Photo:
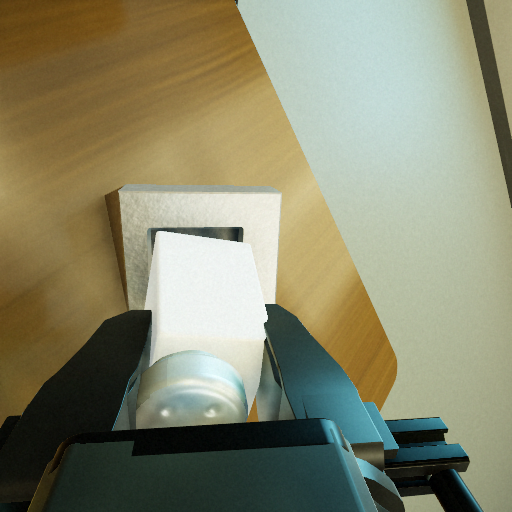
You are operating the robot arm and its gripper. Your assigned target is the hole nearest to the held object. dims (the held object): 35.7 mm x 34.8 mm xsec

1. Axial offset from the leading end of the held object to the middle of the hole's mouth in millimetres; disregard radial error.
5.8 mm
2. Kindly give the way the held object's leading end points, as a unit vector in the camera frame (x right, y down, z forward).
[-0.18, -0.44, 0.88]
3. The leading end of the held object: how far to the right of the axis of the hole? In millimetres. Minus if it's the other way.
0.1
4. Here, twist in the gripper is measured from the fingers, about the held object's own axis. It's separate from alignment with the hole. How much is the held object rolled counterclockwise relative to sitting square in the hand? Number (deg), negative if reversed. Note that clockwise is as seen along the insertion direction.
-9
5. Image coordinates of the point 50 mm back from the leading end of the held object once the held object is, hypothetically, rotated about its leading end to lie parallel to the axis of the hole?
x=201, y=349
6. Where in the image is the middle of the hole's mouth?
x=196, y=272
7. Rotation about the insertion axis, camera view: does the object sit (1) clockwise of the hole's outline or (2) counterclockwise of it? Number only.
1
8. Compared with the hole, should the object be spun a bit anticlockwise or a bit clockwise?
anticlockwise
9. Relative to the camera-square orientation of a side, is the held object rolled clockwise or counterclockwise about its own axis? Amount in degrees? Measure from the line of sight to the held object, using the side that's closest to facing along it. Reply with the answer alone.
Clockwise, 12 degrees
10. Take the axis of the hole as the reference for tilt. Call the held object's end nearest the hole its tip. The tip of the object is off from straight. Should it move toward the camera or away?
away
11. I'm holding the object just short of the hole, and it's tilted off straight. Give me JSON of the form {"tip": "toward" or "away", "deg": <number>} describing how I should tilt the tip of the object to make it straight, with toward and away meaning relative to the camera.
{"tip": "away", "deg": 8}
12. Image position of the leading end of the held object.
x=196, y=277
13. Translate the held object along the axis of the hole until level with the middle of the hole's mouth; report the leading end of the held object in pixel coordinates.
x=196, y=271
